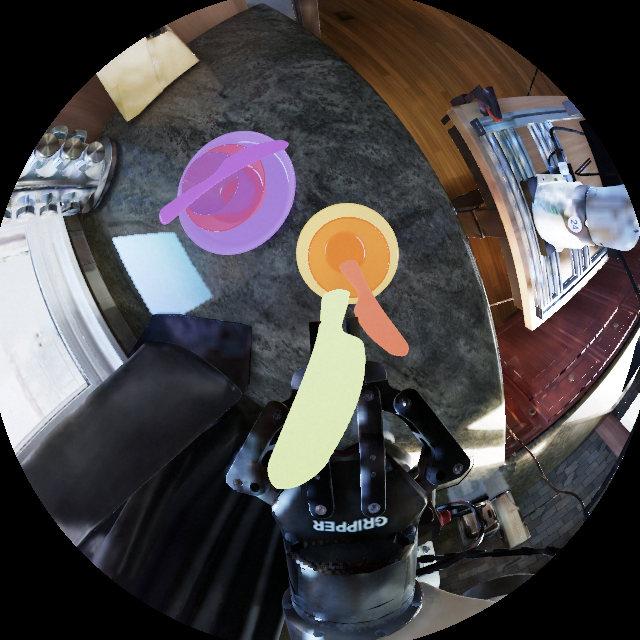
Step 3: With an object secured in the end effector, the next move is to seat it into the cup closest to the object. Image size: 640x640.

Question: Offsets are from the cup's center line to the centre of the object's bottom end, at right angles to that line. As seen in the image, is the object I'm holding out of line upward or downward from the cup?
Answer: downward
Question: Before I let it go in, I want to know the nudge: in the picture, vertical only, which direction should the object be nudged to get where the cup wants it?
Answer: Up
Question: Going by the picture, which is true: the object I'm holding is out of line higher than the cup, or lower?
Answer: lower
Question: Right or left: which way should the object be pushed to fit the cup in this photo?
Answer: It should be pushed to the right.
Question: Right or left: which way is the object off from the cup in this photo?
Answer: It's off to the left.
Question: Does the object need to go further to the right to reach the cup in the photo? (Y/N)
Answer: Y
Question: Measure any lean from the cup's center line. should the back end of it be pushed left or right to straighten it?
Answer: right
